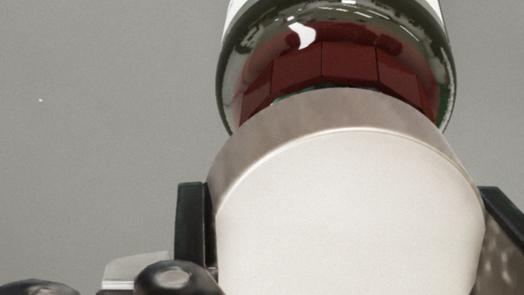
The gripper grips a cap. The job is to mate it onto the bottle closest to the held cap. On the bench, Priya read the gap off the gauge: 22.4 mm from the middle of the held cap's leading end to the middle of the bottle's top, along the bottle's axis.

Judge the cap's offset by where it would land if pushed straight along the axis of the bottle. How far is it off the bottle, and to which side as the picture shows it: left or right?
1.1 mm to the left
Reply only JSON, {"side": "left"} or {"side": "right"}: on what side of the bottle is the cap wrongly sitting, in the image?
{"side": "left"}
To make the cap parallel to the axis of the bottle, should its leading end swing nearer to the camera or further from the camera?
nearer
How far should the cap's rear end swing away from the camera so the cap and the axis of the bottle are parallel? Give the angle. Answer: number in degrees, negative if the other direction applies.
9
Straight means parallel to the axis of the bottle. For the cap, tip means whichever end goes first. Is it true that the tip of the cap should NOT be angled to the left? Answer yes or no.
yes
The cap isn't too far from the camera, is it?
No, it isn't.
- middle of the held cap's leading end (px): (331, 205)
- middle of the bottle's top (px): (335, 160)
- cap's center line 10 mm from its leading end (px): (339, 232)
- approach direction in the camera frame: [0.10, -0.57, 0.81]
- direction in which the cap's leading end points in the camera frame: [-0.04, -0.42, 0.90]
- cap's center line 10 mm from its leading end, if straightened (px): (331, 239)
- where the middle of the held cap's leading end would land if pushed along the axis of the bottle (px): (330, 139)
